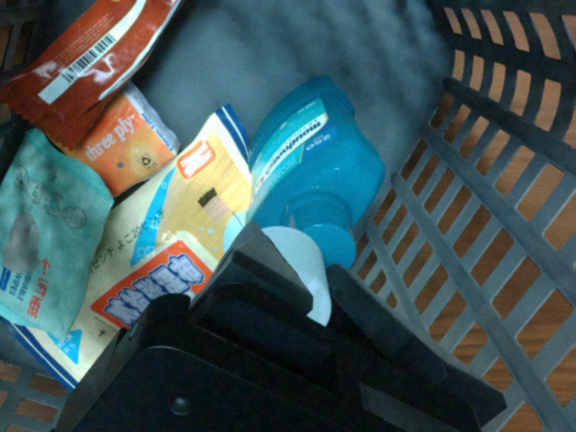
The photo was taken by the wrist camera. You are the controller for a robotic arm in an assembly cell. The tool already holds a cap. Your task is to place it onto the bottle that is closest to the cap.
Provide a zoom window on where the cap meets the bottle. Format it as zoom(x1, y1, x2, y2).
zoom(120, 120, 380, 380)
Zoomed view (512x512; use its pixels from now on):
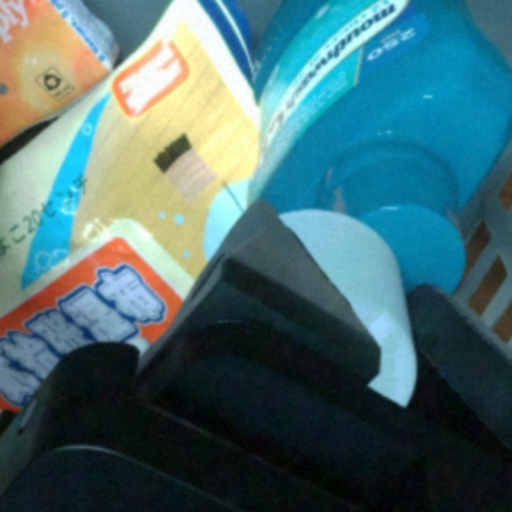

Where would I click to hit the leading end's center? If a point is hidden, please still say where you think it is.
(310, 284)

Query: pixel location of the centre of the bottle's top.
(399, 266)

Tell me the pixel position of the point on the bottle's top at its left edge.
(333, 274)

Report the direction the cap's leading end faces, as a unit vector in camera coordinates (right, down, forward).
[-0.04, -0.51, 0.86]

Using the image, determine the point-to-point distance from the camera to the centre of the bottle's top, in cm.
21.1 cm

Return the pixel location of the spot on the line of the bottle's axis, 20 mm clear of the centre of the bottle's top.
(411, 324)

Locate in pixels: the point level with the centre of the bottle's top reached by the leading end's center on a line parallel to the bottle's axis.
(308, 255)

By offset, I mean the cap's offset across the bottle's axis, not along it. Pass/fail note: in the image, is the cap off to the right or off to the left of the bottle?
Off to the left

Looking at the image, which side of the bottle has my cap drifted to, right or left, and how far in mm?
Left, 17.0 mm

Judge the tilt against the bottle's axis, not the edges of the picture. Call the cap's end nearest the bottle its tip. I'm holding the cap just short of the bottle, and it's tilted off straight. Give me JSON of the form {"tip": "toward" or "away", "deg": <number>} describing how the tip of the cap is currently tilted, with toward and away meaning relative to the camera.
{"tip": "toward", "deg": 4}

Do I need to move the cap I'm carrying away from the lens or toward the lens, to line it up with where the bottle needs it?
I need to move it away from the lens.

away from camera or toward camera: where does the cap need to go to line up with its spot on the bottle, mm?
away from camera, 4.9 mm

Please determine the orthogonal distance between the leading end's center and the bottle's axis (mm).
17.7 mm
